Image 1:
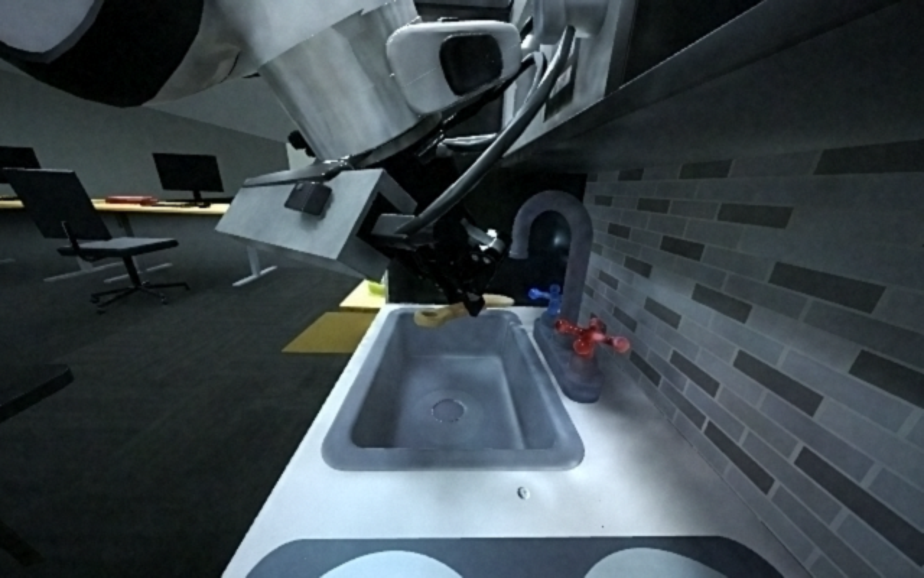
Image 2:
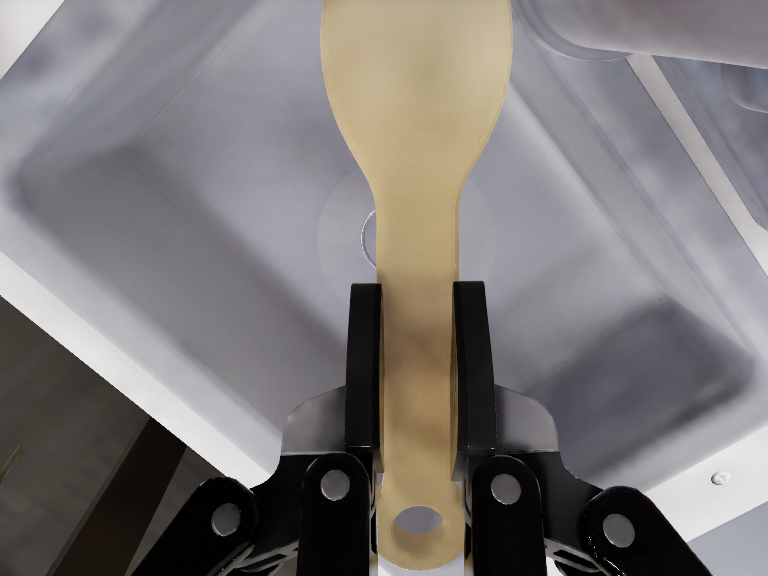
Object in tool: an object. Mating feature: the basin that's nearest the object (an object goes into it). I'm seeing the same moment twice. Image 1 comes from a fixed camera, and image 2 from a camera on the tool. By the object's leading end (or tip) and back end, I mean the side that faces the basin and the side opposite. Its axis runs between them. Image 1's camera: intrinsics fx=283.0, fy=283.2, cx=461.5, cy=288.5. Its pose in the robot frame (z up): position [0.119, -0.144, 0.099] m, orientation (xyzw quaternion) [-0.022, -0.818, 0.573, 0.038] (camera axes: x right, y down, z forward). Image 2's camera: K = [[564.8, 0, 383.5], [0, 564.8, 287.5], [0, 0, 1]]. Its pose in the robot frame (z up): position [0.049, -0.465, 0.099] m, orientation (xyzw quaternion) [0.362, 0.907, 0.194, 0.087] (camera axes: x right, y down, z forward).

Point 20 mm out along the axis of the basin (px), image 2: (409, 320)
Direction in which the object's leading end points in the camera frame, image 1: [-0.12, 0.97, 0.23]
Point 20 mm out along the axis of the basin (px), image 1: (455, 340)
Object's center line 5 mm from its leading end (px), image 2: (415, 283)
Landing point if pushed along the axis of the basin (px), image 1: (469, 347)
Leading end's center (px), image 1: (471, 309)
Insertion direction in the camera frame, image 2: [0.02, -0.42, 0.91]

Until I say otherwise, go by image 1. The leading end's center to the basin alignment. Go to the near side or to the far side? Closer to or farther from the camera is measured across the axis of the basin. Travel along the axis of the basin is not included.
Near side

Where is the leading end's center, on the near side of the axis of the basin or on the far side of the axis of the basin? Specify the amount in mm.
20.3 mm to the far side
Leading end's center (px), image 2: (414, 277)
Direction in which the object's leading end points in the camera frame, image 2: [0.03, -0.28, 0.96]

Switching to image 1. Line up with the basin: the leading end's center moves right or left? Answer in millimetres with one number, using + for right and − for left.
-15.8

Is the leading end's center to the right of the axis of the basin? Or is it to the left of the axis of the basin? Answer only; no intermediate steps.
Right

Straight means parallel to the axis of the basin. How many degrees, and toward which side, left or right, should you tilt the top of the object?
4 degrees, left

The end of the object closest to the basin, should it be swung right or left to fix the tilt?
It should be swung right.
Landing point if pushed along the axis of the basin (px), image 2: (409, 218)
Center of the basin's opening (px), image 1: (454, 356)
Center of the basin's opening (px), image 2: (408, 292)

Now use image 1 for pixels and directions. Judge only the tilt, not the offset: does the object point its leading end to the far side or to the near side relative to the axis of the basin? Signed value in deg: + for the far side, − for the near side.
-7
